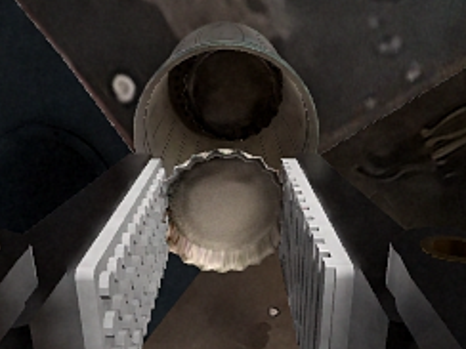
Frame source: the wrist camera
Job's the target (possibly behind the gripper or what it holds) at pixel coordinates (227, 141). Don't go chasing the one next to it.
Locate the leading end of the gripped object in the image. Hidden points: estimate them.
(224, 202)
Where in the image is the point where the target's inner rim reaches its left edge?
(136, 141)
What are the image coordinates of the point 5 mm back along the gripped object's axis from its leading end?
(223, 214)
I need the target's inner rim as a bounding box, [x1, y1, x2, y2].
[136, 46, 315, 220]
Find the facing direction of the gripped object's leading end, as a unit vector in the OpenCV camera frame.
[-0.03, -0.57, 0.82]
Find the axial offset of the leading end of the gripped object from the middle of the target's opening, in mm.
1 mm
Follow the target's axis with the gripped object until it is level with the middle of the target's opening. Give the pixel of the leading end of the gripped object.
(224, 199)
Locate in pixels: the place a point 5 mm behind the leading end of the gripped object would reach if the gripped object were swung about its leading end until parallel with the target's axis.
(224, 212)
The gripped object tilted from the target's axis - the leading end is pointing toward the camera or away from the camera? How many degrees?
Toward, 5°
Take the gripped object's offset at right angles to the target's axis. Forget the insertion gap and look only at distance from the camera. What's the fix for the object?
Move it toward the camera.
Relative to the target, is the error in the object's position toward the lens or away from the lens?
Away from the lens
